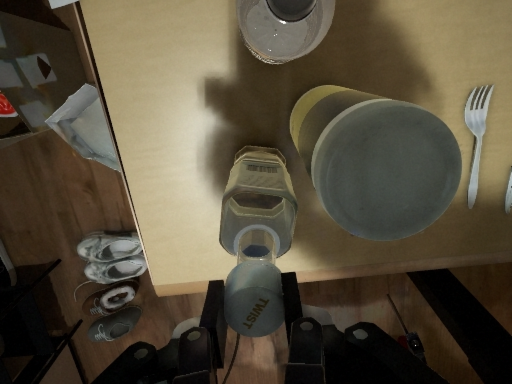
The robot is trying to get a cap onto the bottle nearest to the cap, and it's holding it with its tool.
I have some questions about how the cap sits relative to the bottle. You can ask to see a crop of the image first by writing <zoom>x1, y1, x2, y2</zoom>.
<zoom>210, 210, 360, 360</zoom>
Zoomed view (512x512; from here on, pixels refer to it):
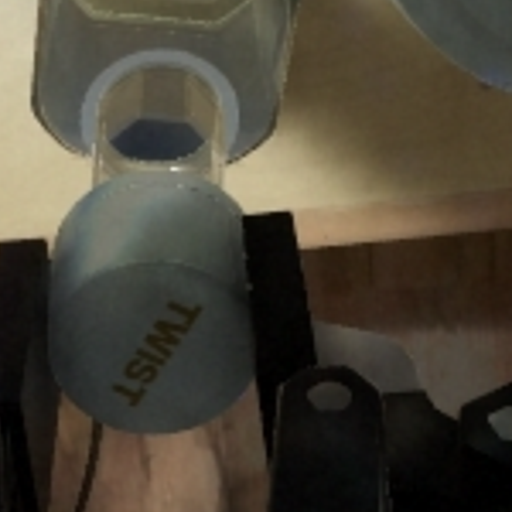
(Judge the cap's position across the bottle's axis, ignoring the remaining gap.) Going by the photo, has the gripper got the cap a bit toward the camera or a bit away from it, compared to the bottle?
A bit toward the camera, 7.6 mm.
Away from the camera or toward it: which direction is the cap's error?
Toward the camera.
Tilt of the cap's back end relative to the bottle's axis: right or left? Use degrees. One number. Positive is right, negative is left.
0
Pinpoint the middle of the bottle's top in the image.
(158,173)
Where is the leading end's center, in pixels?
(154,260)
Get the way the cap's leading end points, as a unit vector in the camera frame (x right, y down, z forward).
[0.01, -0.32, 0.95]
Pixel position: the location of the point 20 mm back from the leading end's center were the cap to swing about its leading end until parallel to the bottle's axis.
(152,346)
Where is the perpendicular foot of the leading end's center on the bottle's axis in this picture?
(156,301)
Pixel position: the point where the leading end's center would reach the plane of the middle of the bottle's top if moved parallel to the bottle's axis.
(157,137)
